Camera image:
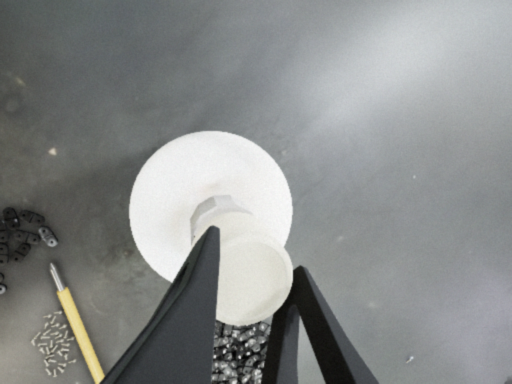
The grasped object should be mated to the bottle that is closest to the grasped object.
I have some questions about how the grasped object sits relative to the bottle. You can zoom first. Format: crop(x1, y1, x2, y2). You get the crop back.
crop(140, 180, 290, 330)
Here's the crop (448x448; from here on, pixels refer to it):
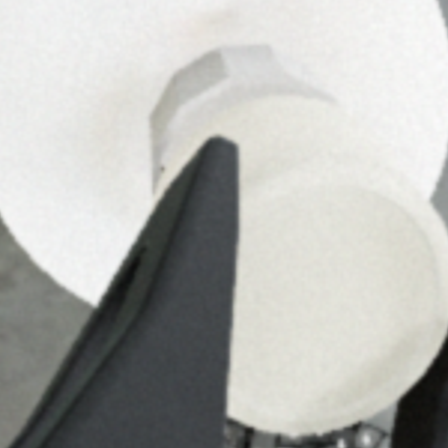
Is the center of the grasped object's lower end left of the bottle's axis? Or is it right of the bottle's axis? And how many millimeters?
0.7 mm right
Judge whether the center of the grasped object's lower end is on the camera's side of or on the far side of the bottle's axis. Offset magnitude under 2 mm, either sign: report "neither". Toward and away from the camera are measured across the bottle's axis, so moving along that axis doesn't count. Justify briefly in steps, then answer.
Leading end at (283, 224), bottle at (259, 176)
Gap along the axis ≈ 2.2 mm
Pushed straight on, it lands at (280, 218)
Its miss has a component of 46.6 px away from the camera
Scale that way ≈ 6.12 px/mm
Offset = 46.6 / 6.12 = 7.6 mm
Answer: far side
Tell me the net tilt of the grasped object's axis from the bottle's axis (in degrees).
1
